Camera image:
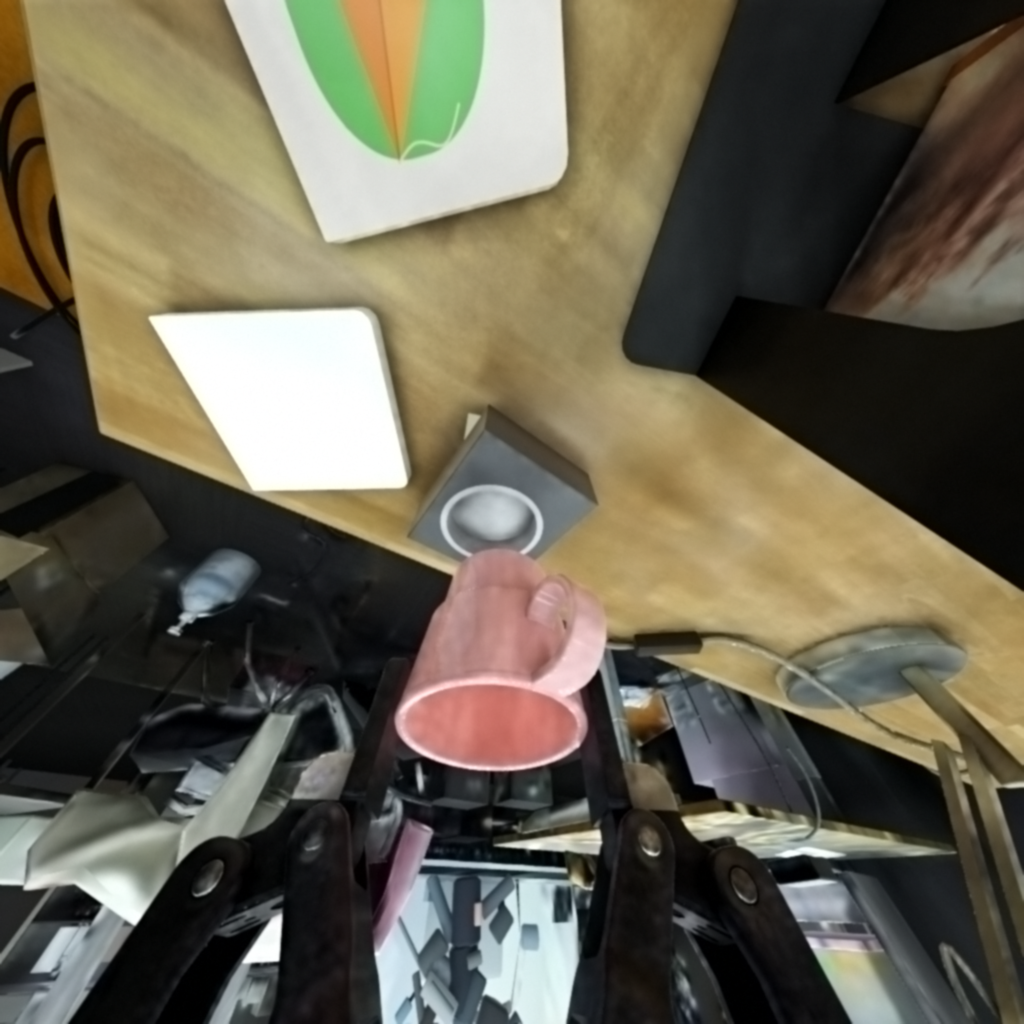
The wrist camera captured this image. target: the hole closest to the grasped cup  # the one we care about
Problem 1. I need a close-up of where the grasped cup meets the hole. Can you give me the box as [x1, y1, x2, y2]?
[290, 390, 690, 790]
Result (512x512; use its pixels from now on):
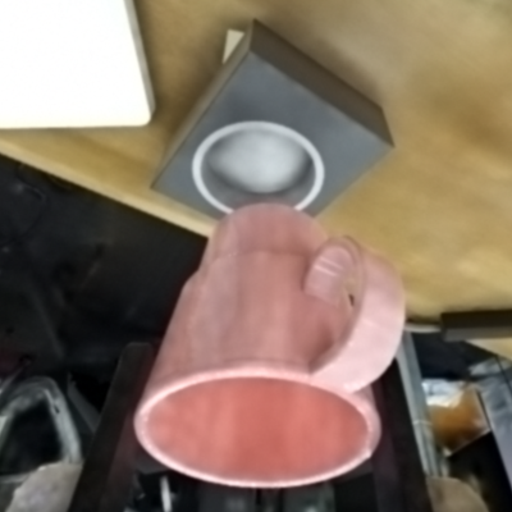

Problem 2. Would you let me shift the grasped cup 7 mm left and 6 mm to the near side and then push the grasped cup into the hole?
No. Swing the grasped cup's tail end 6° to the far side, pivoting on its leading end. Then make that move, and guide it straight in.

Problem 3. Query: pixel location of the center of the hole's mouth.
(258, 175)

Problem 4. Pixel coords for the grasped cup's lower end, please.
(269, 248)

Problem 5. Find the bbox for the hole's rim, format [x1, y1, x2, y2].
[200, 128, 315, 215]

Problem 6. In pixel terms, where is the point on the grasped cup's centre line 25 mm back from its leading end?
(265, 302)

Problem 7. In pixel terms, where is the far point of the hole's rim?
(256, 215)

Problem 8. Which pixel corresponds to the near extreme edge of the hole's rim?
(260, 128)

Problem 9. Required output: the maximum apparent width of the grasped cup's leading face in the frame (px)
121

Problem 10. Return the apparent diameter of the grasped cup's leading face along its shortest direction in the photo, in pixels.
87

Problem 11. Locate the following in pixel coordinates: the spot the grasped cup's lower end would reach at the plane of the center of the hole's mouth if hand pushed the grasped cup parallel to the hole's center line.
(272, 187)

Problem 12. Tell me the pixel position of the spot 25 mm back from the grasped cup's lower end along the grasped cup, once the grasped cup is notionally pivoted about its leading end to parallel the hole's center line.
(266, 307)

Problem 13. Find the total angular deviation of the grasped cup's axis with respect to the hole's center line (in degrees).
6
